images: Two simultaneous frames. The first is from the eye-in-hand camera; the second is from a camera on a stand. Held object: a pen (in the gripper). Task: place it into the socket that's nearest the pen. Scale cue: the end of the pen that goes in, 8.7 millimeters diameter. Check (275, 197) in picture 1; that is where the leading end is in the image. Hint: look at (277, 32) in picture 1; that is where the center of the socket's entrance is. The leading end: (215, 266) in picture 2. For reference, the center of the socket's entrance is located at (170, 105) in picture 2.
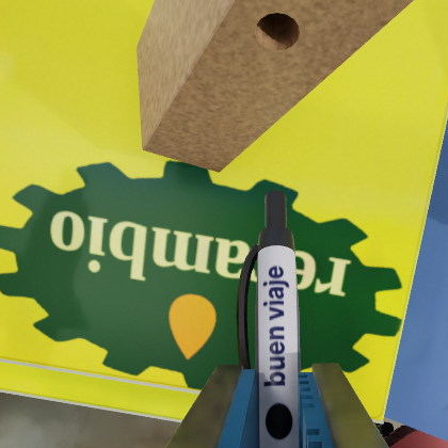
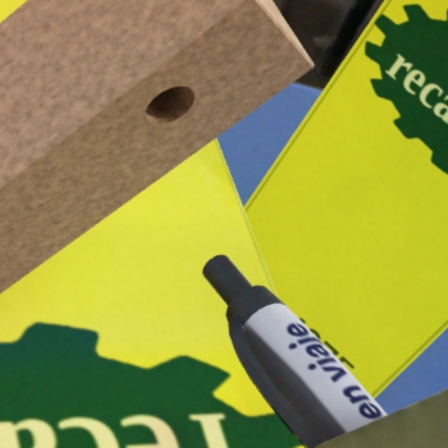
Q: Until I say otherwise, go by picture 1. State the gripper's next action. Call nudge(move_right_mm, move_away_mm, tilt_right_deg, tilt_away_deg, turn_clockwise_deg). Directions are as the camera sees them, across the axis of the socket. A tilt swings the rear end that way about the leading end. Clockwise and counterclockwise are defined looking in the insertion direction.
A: nudge(0.4, -8.8, -1, 14, 0)
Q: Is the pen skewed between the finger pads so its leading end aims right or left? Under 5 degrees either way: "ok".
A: ok
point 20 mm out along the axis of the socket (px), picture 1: (277, 137)
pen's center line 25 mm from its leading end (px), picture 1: (276, 295)
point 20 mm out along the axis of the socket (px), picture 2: (218, 192)
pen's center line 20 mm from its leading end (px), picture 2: (282, 346)
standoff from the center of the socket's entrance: 28.8 mm
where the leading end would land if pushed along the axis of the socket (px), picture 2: (148, 139)
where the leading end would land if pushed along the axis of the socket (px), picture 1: (275, 64)
